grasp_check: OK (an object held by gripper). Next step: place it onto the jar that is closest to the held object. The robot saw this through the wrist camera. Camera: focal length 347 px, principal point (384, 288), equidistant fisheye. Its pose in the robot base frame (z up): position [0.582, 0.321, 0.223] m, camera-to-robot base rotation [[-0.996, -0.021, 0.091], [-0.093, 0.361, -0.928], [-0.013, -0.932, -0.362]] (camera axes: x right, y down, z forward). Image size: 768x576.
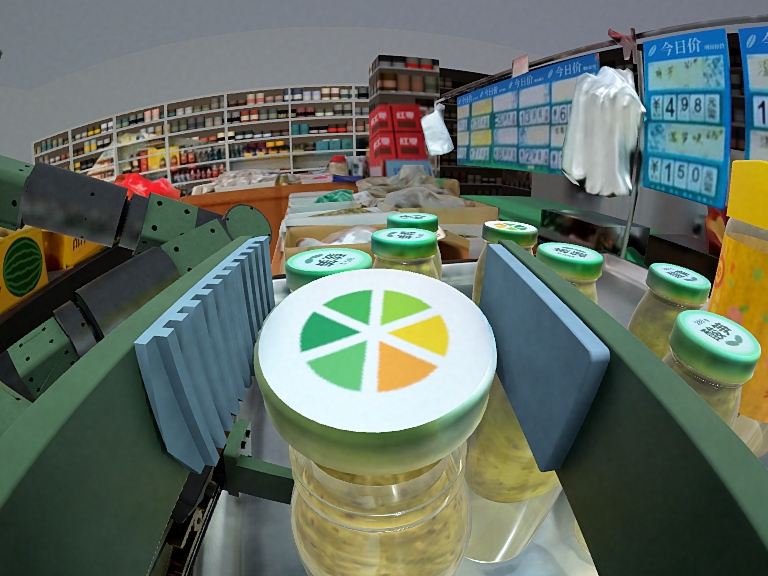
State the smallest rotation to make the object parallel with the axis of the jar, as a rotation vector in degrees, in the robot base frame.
[14, 2, 0]
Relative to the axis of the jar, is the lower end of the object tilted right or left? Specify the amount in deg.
0 degrees
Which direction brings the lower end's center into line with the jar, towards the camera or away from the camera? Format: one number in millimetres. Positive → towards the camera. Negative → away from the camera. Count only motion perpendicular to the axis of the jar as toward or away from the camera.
1
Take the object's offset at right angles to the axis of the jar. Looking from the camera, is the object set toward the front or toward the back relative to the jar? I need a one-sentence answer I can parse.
It is set toward the back.
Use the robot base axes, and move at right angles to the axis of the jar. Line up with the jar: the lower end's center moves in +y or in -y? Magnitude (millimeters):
1 mm +y
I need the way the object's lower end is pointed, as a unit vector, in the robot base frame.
[0.03, -0.24, -0.97]
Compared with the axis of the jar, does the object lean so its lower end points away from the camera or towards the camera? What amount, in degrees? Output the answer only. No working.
14 degrees away
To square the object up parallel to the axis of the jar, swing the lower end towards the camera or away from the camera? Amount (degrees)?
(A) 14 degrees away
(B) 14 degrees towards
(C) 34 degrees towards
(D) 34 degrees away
B
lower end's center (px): (375, 372)
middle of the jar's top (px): (377, 424)
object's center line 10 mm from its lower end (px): (374, 341)
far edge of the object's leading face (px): (373, 303)
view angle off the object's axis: 41 degrees
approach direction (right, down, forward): [0.01, 0.93, 0.36]
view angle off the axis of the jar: 46 degrees
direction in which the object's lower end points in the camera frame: [0.00, 0.82, 0.58]
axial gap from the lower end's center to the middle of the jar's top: 16 mm
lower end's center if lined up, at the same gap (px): (375, 374)
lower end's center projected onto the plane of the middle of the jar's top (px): (377, 421)
